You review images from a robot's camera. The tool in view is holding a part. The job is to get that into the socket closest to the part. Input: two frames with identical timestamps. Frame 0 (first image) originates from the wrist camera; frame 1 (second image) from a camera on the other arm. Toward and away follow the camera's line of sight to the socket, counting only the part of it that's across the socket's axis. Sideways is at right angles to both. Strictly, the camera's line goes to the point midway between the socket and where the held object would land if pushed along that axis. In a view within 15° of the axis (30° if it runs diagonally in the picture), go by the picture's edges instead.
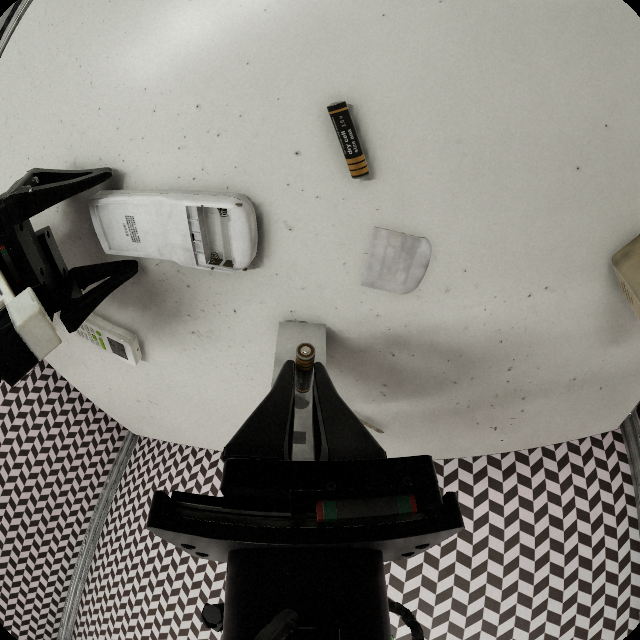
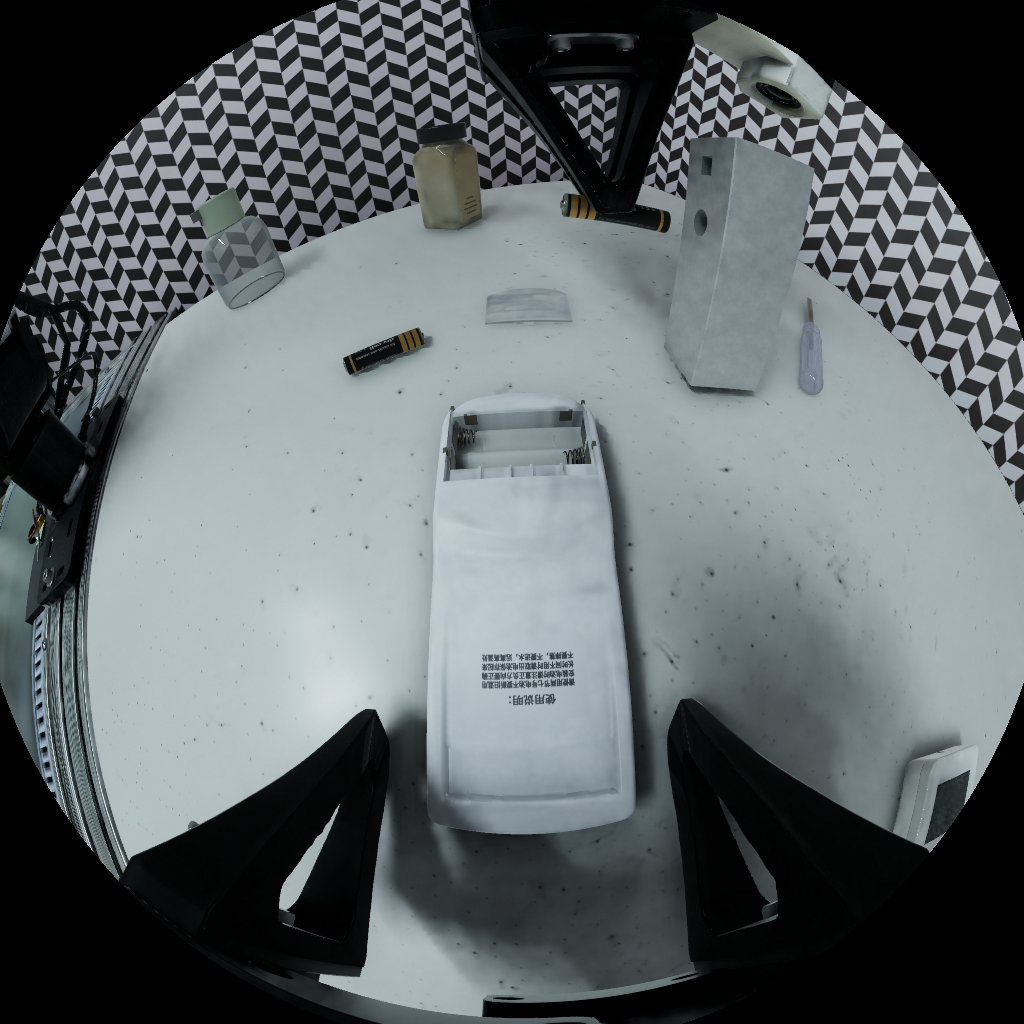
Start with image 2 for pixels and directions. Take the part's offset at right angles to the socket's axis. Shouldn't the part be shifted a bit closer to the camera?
Yes
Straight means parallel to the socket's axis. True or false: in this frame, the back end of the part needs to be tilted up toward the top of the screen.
False
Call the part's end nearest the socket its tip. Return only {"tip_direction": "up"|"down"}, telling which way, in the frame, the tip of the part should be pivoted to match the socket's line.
{"tip_direction": "up"}
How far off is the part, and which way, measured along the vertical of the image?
2.6 mm toward the bottom
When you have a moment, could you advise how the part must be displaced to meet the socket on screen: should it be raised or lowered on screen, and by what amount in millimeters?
Raised, 2.6 mm
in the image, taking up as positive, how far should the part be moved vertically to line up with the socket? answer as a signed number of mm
+2.6 mm
